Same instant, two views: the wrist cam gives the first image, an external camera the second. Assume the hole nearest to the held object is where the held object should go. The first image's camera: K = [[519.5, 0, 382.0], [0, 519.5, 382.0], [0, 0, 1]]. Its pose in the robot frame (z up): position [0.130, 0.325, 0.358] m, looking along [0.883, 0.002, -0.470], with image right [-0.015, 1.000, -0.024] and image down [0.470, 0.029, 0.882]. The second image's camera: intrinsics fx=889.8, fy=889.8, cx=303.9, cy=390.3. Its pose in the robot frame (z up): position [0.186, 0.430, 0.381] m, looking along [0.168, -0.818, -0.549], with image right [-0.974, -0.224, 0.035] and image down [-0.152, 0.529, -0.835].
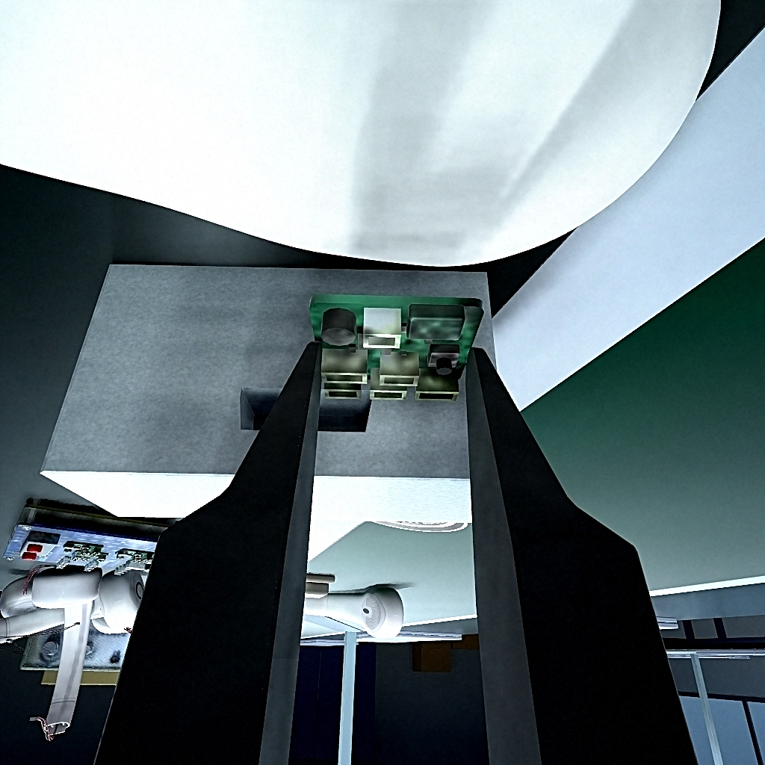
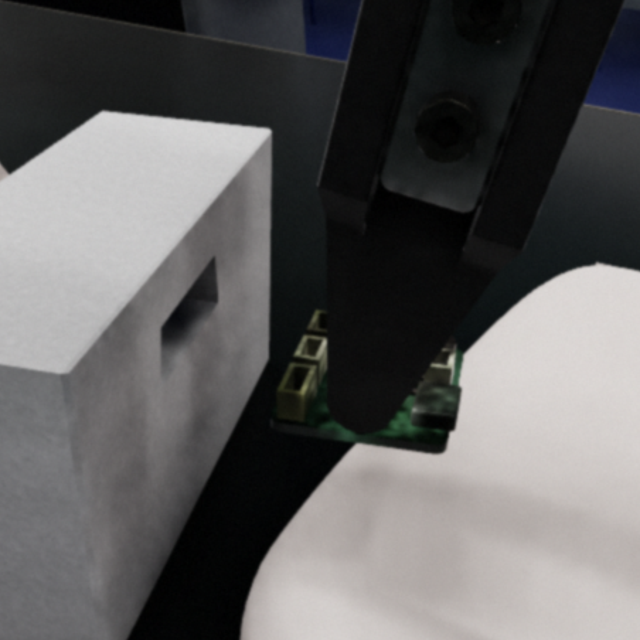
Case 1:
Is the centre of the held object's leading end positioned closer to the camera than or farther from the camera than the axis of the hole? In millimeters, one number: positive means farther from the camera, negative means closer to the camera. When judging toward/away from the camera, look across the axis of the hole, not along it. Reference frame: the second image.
-18
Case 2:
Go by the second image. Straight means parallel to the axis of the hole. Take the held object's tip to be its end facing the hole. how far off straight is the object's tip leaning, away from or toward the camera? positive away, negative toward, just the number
+2°
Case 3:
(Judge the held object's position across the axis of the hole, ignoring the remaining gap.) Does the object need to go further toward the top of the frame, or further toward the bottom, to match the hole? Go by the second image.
Further toward the top
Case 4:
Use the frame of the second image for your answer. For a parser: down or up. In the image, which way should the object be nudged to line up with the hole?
up
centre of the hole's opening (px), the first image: (304,409)
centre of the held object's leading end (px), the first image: (390,387)
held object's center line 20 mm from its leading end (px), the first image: (396,325)
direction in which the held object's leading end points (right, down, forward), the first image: [-0.03, 0.44, 0.90]
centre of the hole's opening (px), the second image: (191,315)
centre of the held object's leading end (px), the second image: (290,363)
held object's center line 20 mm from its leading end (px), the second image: (434,382)
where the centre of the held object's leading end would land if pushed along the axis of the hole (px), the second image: (149,342)
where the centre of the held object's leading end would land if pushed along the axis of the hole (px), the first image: (387,433)
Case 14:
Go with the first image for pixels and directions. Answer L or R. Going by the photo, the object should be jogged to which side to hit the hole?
L
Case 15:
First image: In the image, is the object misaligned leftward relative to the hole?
No
